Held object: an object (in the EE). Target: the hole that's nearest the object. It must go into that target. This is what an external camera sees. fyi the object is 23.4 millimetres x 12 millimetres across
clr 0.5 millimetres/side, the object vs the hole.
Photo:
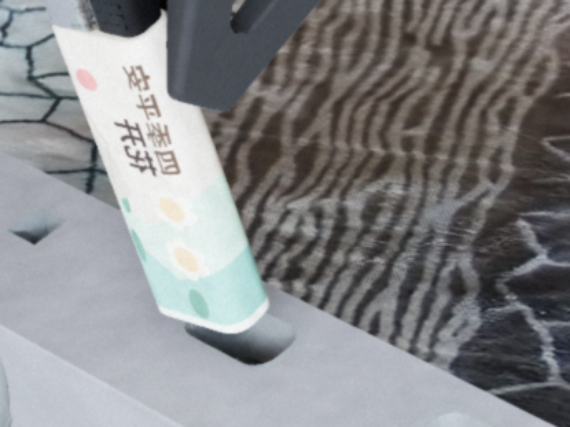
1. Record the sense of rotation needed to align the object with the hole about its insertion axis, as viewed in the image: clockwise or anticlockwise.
clockwise
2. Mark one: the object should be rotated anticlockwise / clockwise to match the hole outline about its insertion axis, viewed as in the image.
clockwise
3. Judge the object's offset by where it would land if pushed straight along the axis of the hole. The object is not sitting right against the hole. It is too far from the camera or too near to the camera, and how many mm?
Too near to the camera, by 4.4 mm.
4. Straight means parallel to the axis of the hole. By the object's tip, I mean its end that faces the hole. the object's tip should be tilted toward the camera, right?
no
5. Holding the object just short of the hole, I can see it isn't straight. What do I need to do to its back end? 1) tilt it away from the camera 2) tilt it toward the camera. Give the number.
2
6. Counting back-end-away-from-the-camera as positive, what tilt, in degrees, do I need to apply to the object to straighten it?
-2 degrees
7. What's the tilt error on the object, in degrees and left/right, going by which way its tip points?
3° right
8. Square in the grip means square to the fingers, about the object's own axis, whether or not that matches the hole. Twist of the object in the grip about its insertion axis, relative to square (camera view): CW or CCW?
CCW
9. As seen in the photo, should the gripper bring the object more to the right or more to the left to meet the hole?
It should bring it more to the right.
